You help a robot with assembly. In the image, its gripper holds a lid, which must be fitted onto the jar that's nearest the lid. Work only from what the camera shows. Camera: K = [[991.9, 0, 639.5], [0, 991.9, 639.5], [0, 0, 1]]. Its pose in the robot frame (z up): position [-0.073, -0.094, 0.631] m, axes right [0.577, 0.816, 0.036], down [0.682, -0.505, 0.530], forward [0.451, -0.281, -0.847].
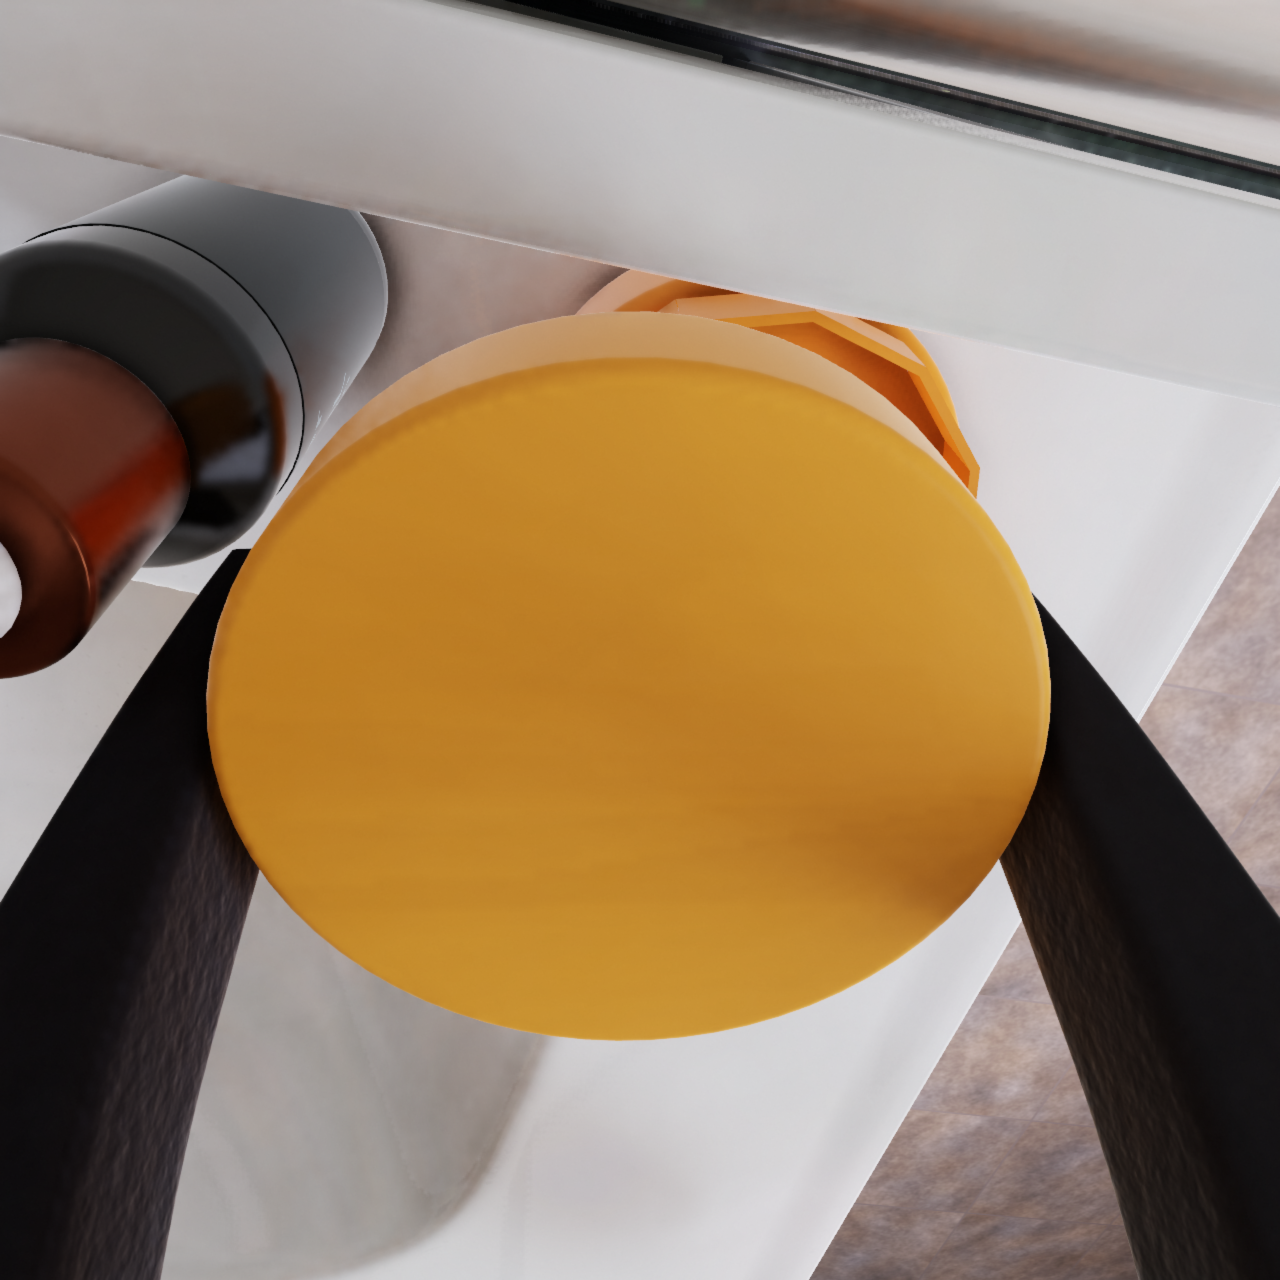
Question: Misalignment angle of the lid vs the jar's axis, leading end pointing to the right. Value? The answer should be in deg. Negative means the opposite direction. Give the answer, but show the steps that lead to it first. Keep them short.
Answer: Leading end at (629, 678)
10 mm back along its center line: (631, 737)
If it were straight, that would be at (632, 738)
The difference has a component of 0.8 px to the left
At about 10.61 px/mm, that's 0.8 / 10.61 = 0.1 mm
Its back end leans asin(0.1 / 10) = 1° that way, so its leading end points to the right
=> 1
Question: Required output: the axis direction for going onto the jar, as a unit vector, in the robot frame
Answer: [0.00, 0.00, -1.00]
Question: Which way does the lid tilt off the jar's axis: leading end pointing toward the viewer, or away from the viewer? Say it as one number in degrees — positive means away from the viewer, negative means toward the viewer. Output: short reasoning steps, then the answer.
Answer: If it were straight, the lid would be seen about 34° from end-on
It's seen about 34° from end-on
Its back end leans 34 - 34 = 0°
=> 0
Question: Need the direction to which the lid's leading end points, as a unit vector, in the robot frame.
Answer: [0.01, 0.00, -1.00]
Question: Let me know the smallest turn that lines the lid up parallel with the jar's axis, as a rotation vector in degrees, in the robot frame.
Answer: [0, 1, 0]
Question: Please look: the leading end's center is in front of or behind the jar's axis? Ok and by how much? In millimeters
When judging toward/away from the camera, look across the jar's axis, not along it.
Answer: 11.1 mm in front
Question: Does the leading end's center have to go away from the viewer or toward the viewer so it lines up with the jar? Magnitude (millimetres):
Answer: 11.1 mm away
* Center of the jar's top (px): (752, 541)
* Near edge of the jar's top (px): (719, 313)
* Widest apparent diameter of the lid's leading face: 732 px
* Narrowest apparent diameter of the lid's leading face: 617 px
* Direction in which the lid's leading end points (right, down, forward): [-0.03, -0.52, 0.85]
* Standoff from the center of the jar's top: 46.2 mm
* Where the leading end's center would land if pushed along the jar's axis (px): (621, 495)
